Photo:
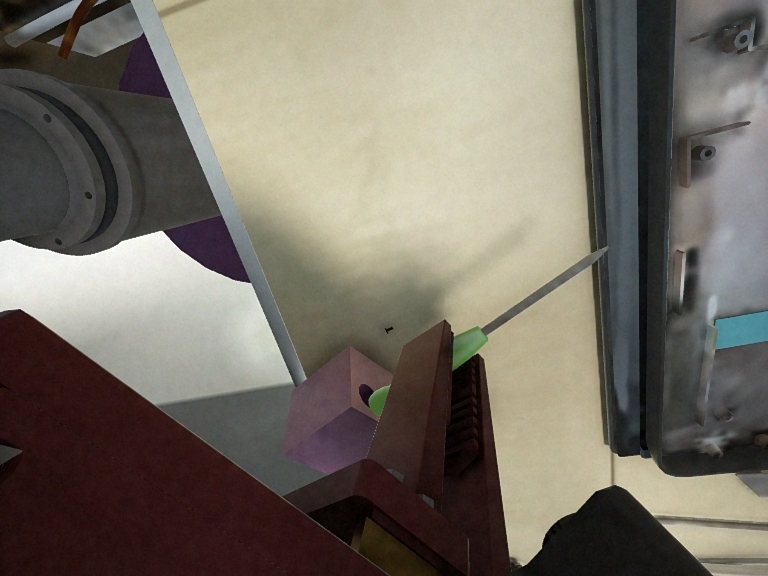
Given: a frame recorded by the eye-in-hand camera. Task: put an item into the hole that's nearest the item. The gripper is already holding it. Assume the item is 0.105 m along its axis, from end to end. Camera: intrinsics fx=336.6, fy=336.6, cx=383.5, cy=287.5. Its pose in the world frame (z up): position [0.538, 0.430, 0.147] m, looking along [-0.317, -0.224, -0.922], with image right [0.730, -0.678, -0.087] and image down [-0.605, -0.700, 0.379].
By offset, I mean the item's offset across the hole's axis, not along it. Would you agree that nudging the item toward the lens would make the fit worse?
Yes

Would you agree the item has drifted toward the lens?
Yes

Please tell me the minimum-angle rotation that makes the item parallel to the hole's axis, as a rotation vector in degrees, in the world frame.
[0, 0, 0]

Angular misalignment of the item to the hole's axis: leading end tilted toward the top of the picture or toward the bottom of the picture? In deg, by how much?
0 degrees

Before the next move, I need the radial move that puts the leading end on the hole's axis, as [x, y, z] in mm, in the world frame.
[0.0, 0.0, -10.9]

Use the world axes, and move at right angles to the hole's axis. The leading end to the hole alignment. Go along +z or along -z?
-z

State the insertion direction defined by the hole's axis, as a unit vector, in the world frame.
[-1.00, 0.00, 0.00]

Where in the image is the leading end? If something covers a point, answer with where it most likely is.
[375, 406]

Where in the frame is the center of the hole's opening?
[368, 396]

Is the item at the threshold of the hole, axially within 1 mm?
No

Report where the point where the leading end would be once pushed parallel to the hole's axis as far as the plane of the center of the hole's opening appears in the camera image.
[365, 413]

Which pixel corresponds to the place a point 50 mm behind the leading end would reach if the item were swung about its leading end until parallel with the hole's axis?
[470, 341]
